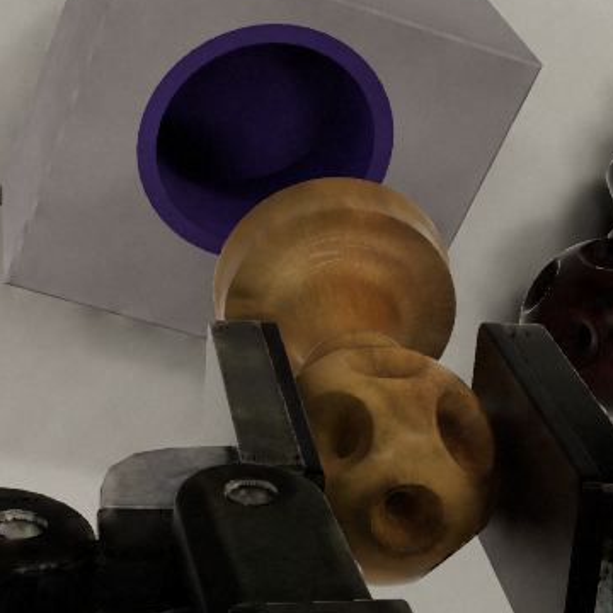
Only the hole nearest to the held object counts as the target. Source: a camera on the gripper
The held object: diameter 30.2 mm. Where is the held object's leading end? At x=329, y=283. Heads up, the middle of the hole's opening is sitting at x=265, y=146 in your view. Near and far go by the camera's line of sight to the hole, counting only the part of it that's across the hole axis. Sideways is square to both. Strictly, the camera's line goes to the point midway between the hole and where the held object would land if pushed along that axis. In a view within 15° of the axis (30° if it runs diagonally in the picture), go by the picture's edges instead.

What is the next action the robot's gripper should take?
Swing the held object's rear end 5 degrees away from the camera, pivoting on its leading end. Move the held object 1.6 mm left and 4.3 mm towards the camera. Then guide it straight in.
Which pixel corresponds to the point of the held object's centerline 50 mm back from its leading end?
x=396, y=497
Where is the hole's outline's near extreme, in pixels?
x=228, y=51
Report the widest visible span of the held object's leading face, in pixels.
237 px
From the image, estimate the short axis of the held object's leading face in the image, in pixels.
208 px
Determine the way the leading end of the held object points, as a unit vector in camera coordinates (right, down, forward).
[0.01, -0.42, 0.91]
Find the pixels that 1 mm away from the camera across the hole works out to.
6.1
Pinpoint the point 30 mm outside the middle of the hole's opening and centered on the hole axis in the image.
x=300, y=240
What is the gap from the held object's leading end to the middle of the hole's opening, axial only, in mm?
35.8 mm
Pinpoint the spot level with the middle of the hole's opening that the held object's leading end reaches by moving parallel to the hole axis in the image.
x=284, y=166
